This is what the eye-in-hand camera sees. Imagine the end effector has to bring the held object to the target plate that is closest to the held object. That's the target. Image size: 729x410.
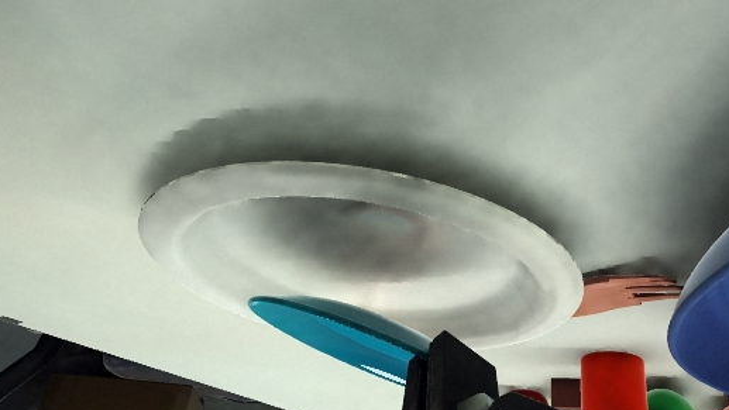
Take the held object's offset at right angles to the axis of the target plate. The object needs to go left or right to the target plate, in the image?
Left
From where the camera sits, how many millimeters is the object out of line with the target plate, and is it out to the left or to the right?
11.4 mm, to the right
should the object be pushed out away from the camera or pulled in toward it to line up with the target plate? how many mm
pushed out away from the camera, 16.7 mm
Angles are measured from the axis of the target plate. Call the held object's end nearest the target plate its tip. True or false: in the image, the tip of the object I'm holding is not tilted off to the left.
True
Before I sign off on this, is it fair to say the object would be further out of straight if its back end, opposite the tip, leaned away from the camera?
Yes
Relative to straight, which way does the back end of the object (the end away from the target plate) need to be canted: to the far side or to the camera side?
Camera side
